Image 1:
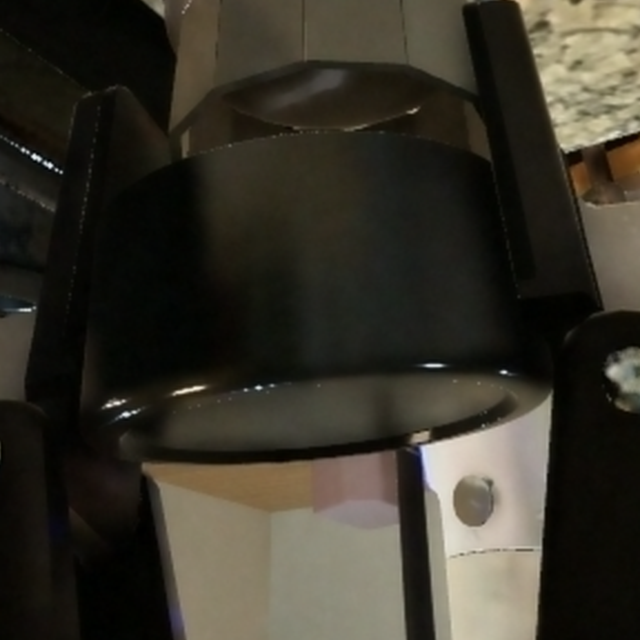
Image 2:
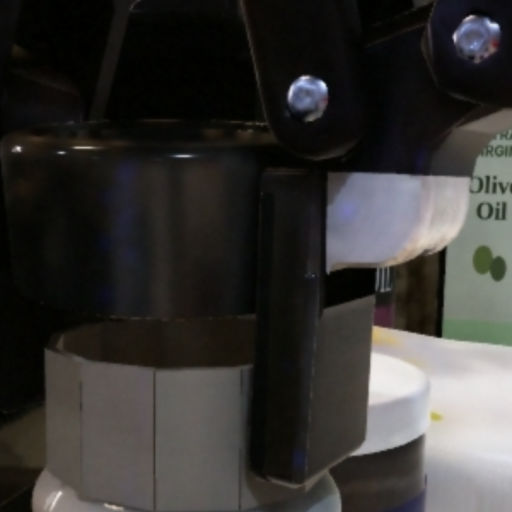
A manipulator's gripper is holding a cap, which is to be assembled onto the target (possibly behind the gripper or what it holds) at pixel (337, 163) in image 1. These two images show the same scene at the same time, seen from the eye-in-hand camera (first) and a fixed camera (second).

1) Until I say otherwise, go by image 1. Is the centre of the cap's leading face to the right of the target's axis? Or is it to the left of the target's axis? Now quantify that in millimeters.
3.2 mm left
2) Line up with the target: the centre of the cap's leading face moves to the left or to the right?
right
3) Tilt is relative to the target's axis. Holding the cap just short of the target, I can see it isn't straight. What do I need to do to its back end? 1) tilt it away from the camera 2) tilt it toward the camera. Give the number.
2
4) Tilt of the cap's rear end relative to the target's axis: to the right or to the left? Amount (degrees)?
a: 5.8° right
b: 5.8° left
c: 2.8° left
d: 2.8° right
d
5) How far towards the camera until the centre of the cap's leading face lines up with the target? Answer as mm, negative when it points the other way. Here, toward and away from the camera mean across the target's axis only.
-0.5
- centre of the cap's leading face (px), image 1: [309, 222]
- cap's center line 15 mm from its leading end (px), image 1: [318, 364]
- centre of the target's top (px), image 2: [191, 338]
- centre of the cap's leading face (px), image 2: [179, 281]
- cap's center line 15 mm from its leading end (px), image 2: [175, 174]
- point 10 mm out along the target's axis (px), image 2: [191, 267]
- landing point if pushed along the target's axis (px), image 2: [179, 334]
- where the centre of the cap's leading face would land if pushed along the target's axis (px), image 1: [309, 162]
